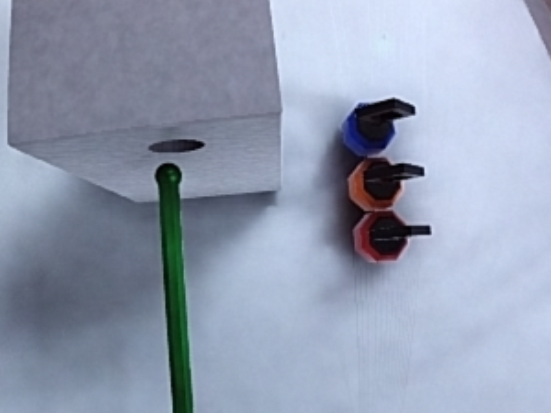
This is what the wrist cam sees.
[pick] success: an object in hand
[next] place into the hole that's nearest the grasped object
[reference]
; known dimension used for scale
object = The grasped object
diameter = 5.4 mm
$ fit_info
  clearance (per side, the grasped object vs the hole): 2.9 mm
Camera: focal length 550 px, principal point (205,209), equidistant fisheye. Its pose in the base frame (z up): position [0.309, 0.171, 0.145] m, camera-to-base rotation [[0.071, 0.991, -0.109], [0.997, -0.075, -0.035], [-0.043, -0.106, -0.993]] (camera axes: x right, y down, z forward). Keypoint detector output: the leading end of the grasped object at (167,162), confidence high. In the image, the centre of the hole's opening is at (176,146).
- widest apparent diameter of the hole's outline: 57 px
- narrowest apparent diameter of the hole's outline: 13 px
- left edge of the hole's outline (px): (147,148)
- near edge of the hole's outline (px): (176,139)
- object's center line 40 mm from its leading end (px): (180,364)
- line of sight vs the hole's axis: 77.0°
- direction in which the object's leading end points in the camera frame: [-0.06, -0.99, 0.12]
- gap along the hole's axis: 2.3 mm
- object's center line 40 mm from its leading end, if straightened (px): (181,364)
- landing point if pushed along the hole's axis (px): (166,151)
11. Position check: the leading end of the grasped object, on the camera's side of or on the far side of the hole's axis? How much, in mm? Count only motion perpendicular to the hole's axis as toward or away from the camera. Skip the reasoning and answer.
far side, 3.8 mm
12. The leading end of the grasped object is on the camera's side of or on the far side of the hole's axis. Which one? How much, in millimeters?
far side, 3.8 mm
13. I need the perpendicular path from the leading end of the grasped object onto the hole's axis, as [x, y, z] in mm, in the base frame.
[0.0, 2.2, 3.7]
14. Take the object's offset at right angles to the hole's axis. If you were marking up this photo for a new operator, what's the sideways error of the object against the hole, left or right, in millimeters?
Left, 1.9 mm
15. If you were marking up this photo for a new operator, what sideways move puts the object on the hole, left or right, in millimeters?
Right, 1.9 mm
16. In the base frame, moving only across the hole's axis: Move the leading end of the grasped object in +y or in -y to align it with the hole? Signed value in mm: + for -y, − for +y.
-2.2
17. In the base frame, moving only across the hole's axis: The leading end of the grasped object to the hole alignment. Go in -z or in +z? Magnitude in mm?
+z, 3.7 mm
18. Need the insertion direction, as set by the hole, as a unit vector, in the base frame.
[-1.00, 0.00, 0.00]
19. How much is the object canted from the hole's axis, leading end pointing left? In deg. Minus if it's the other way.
-0.4
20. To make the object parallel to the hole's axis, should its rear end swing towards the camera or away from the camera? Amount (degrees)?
away, 0.4°
